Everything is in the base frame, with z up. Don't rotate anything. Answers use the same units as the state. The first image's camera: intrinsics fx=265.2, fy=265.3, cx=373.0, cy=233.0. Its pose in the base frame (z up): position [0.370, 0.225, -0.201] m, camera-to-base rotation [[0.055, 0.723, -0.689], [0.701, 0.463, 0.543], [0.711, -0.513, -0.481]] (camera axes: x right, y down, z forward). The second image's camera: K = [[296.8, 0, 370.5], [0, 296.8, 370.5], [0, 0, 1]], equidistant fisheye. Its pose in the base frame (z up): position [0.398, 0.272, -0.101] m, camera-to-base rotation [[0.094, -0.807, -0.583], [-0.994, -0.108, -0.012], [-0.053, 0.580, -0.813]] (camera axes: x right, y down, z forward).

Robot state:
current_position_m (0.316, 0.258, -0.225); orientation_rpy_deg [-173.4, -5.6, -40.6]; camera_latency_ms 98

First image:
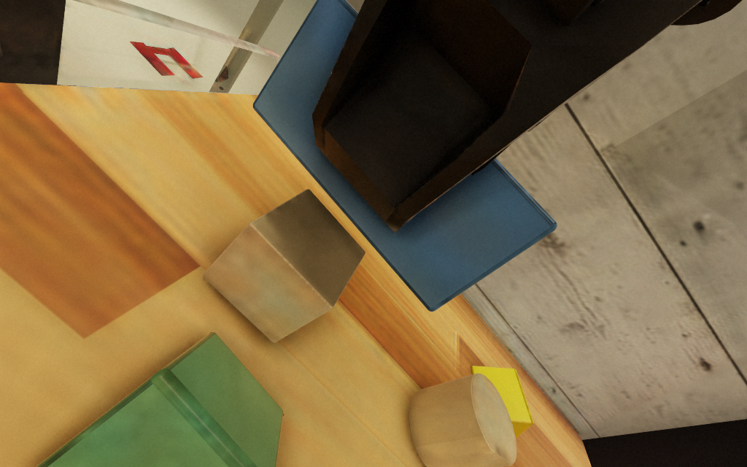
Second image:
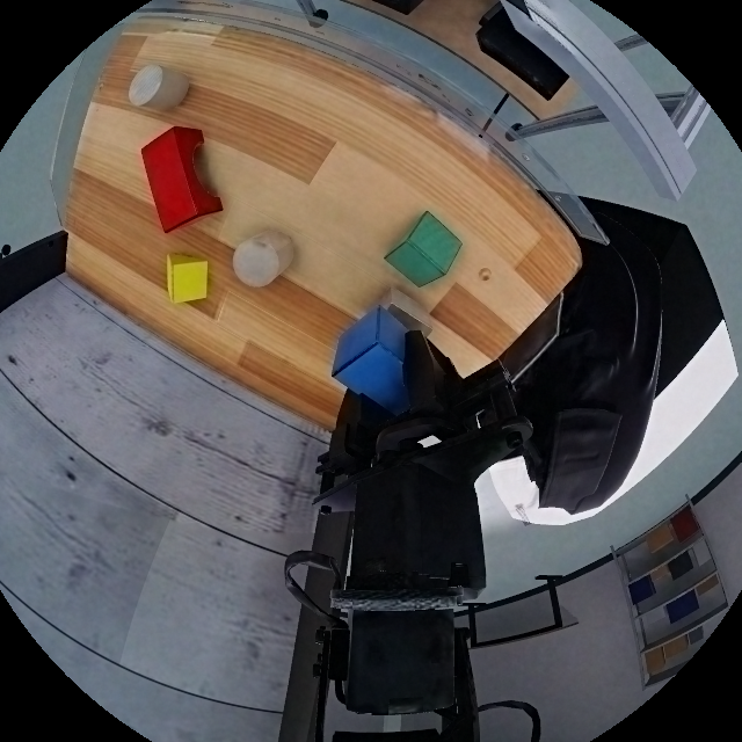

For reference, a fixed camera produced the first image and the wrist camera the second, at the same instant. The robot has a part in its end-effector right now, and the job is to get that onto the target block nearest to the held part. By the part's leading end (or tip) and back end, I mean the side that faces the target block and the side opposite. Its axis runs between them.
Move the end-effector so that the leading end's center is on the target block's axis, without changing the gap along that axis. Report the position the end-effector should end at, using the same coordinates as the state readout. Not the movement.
(0.318, 0.258, -0.225)
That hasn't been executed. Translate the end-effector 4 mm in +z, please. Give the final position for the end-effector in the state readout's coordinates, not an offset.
(0.316, 0.258, -0.221)
